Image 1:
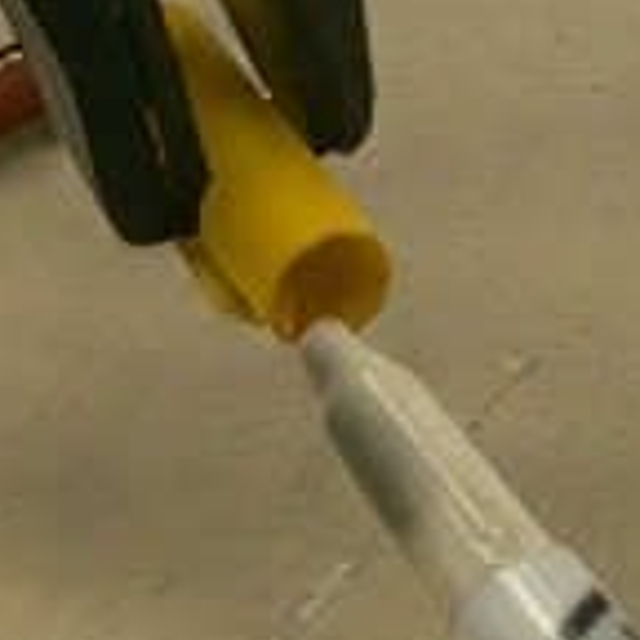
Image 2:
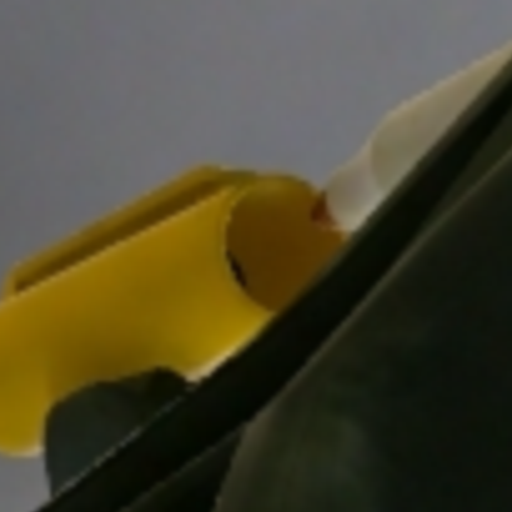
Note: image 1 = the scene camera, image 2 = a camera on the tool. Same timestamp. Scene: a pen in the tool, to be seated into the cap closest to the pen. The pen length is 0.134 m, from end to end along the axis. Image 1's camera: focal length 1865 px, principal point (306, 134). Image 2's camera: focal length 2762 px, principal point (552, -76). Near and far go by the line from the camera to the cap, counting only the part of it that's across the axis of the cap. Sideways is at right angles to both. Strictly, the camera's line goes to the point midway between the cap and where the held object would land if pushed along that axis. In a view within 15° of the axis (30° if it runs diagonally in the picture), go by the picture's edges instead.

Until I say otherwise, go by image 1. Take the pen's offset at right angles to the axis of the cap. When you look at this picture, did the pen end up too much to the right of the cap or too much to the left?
left

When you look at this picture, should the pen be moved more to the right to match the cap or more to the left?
right

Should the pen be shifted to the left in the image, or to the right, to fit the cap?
It should be shifted to the right.
